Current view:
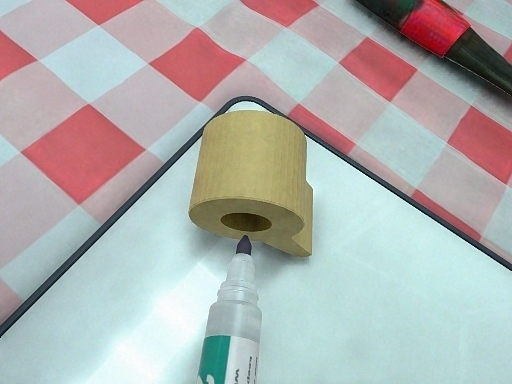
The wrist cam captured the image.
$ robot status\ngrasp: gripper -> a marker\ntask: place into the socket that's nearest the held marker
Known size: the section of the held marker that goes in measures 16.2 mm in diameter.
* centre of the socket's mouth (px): (246, 222)
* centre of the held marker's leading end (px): (245, 235)
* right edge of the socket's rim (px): (271, 225)
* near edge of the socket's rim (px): (247, 213)
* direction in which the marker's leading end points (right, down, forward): [0.09, -0.79, 0.61]
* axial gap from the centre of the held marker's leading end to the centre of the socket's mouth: 4.8 mm
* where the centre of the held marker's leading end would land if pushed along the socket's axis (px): (247, 222)

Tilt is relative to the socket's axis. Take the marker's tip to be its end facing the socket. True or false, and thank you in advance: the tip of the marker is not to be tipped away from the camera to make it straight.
True

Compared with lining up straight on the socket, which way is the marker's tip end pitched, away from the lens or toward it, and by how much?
Away from the lens, 12°

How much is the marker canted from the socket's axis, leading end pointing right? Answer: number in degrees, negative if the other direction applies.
1

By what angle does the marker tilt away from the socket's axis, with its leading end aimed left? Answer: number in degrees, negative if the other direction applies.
-1
